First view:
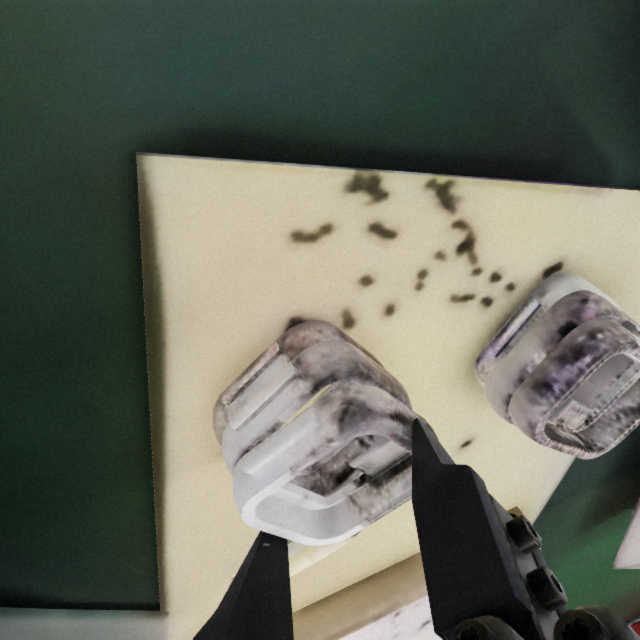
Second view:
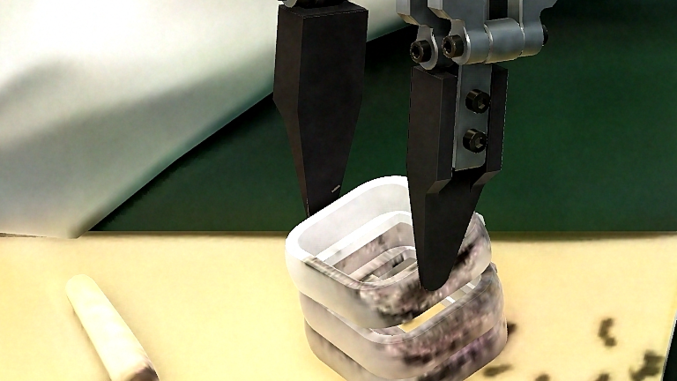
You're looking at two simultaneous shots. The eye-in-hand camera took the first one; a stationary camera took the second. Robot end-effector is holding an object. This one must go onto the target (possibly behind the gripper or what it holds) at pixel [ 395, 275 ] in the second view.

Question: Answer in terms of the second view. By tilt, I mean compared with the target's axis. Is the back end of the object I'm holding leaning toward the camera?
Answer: No.
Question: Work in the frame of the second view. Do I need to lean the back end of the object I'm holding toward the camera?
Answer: Yes.
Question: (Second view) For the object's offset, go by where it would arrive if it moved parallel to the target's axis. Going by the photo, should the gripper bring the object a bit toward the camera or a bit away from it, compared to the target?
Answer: A bit away from the camera, 0.8 mm.
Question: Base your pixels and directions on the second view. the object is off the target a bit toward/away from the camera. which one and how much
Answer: toward, 0.8 mm
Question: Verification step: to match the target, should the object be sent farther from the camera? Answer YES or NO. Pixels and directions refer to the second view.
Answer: YES
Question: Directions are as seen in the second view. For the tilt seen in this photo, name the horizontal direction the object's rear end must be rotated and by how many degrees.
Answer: Right, 4°
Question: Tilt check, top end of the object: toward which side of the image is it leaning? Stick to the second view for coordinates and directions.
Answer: Left
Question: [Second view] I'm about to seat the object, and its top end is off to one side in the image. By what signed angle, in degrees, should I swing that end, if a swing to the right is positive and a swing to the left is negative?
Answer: 4°
